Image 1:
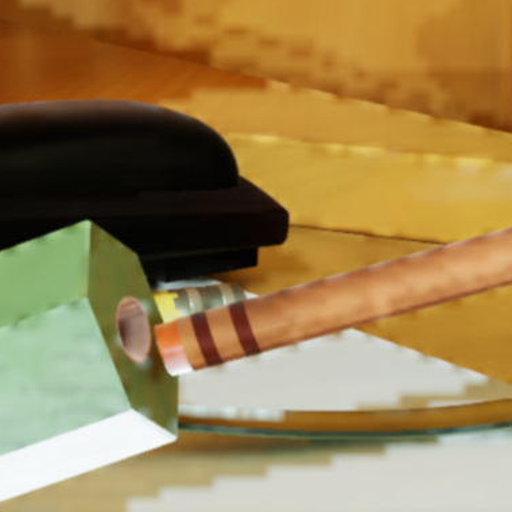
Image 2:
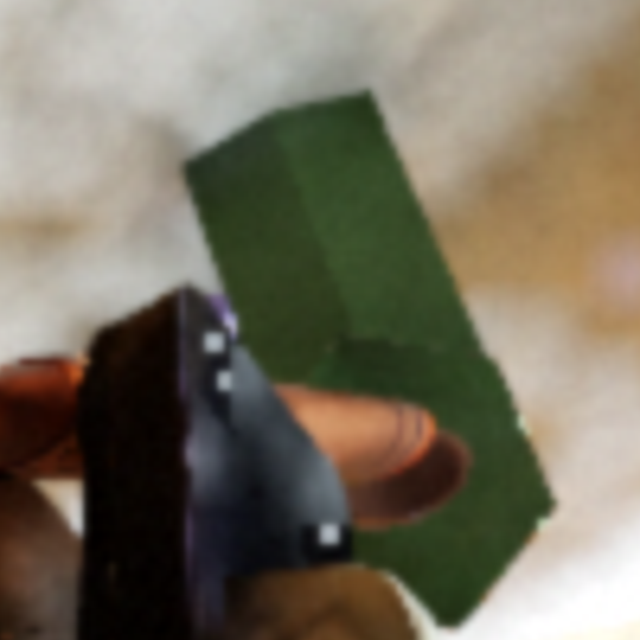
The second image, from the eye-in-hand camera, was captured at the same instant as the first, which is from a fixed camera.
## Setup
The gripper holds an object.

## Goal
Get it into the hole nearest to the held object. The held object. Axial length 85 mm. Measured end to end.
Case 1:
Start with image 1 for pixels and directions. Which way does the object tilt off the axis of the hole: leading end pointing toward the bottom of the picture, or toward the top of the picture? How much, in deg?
4° up
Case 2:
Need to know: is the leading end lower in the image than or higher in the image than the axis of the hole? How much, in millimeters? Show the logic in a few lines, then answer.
Leading end at (160, 351), hole at (134, 329)
Gap along the axis ≈ 2.0 mm
Pushed straight in, it lands at (145, 356)
Its miss has a component of 29.5 px toward the bottom of the picture
Scale that way ≈ 7.89 px/mm
Offset = 29.5 / 7.89 = 3.7 mm
=> 3.7 mm lower
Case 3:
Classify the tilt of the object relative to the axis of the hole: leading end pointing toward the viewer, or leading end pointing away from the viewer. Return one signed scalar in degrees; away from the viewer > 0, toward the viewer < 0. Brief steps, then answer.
If it were straight, the object would be seen about 73° from end-on
It's seen about 88° from end-on
Its rear end leans 88 - 73 = 15° away from the viewer, so its leading end points toward the viewer
=> -15
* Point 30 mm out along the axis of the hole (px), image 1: (350, 252)
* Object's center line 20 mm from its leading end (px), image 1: (312, 309)
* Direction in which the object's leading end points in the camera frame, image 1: [-0.96, 0.26, -0.01]
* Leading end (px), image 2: (380, 442)
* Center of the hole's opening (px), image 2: (399, 479)
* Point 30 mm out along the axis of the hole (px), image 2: (384, 483)
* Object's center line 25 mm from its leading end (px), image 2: (287, 436)
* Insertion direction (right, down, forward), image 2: [0.17, 0.22, 0.96]
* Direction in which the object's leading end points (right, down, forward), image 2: [0.43, 0.22, 0.87]
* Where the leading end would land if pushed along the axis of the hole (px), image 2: (381, 442)
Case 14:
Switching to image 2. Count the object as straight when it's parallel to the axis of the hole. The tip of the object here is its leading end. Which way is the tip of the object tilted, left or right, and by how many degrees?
Right, 16 degrees
